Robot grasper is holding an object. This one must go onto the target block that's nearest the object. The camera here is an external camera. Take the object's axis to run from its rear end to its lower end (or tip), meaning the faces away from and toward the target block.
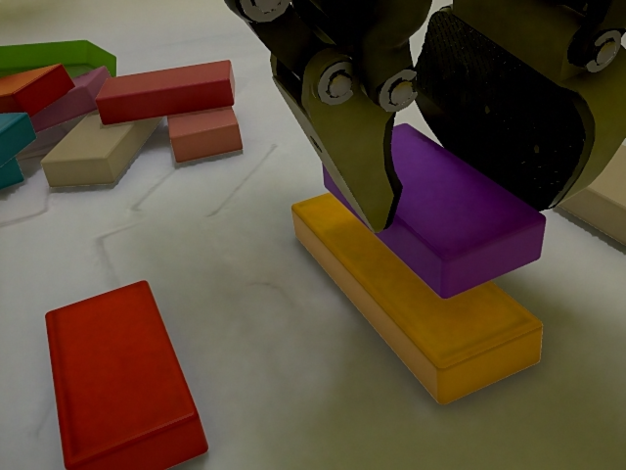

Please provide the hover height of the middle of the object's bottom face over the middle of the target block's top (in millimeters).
11.5 mm
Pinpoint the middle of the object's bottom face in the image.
(422,219)
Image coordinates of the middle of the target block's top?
(395,253)
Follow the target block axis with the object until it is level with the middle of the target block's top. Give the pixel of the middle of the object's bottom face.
(423,255)
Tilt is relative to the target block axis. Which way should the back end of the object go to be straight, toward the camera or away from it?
Away from the camera, by 4°.
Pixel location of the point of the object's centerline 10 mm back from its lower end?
(422,188)
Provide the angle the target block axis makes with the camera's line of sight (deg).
56°
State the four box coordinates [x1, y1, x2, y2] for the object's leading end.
[322, 158, 543, 303]
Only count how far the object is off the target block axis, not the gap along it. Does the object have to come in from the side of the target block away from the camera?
No
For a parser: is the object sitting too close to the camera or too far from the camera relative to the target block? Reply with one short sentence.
It is too close to the camera.
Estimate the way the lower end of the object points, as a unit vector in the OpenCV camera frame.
[0.08, 0.80, 0.59]
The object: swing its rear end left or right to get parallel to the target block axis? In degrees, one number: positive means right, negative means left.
-3
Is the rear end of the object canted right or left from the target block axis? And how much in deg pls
Right, 3°
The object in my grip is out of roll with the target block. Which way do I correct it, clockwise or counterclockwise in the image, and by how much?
Clockwise, by 3°.
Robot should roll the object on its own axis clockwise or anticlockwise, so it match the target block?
clockwise
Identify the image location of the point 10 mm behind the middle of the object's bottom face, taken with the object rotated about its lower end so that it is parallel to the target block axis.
(420,187)
